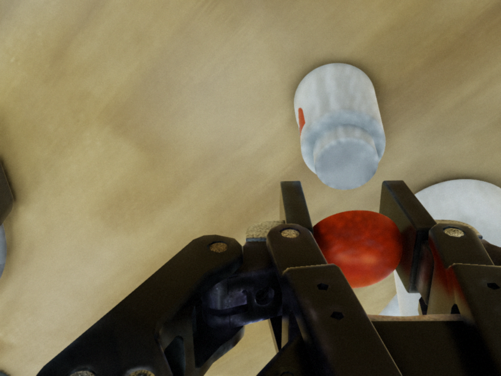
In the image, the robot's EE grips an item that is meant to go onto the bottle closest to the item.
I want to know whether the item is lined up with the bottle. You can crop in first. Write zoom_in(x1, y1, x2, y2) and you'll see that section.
zoom_in(261, 40, 501, 280)
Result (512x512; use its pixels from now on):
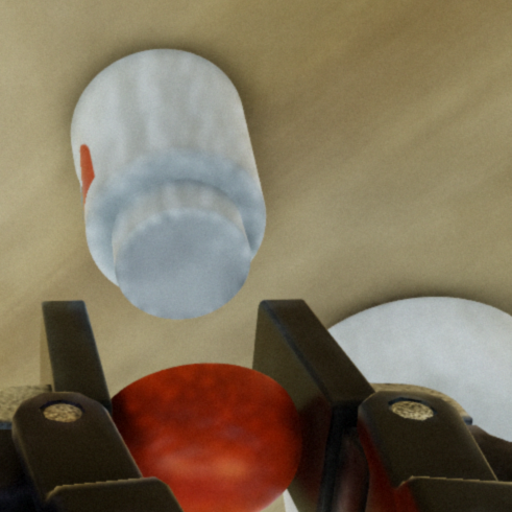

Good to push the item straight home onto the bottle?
No. Tilt the item's tail end 9 deg closer to the camera, pivoting on its leading end. Move the item 2.8 mm right and 9.7 mm closer to the camera. Then guide it straight on.

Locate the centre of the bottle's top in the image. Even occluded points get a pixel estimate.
(182, 267)

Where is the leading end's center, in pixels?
(192, 428)

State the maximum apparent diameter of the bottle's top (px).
138 px

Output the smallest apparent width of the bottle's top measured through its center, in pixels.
111 px

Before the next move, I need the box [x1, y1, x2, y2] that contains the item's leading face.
[91, 360, 295, 487]

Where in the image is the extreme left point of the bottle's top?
(115, 280)

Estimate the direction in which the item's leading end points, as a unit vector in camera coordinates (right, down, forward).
[-0.01, -0.71, 0.71]

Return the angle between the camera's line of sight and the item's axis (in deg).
52 deg

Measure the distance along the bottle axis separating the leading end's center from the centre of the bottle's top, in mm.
27.4 mm

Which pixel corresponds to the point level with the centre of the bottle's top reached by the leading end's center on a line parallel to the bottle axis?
(174, 317)
